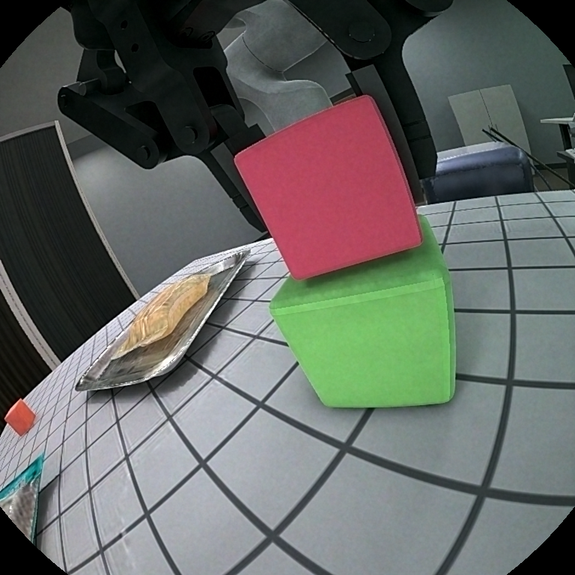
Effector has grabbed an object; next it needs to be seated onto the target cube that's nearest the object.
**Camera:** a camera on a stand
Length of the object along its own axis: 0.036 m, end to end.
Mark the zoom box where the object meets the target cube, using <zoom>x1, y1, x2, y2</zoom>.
<zoom>250, 100, 560, 410</zoom>
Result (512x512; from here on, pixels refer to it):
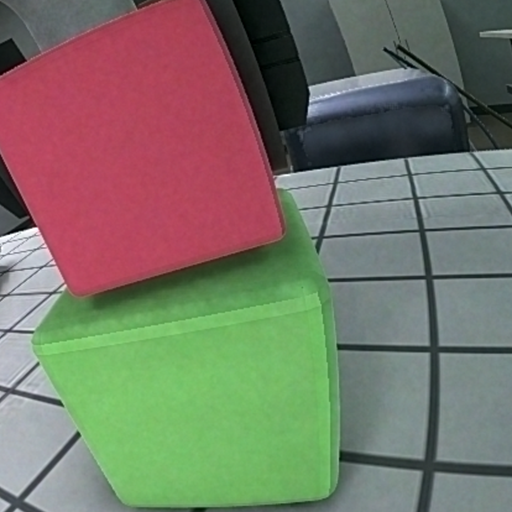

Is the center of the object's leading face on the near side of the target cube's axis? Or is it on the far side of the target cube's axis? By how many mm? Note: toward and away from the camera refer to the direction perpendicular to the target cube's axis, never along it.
0.6 mm to the near side

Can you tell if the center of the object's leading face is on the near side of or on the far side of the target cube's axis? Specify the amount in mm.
0.6 mm to the near side

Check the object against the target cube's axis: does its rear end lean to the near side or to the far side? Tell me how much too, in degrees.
0.6° to the near side

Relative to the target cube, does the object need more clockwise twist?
Yes.

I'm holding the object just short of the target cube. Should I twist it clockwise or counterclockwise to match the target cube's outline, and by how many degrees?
Clockwise, 7.0 degrees.

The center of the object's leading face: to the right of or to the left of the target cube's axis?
Right

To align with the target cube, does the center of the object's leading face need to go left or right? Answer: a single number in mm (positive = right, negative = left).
-1.0

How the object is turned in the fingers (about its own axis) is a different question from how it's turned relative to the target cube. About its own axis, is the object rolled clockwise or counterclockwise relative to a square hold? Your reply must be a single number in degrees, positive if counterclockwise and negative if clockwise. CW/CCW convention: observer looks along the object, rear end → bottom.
6.7

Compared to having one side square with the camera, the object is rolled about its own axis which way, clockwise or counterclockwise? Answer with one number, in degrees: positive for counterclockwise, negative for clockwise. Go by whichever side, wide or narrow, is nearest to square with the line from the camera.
-7.1
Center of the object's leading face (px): (177, 231)
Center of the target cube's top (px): (177, 245)
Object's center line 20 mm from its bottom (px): (137, 130)
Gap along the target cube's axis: 2.9 mm
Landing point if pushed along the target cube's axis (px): (182, 245)
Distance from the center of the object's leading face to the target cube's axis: 1.2 mm
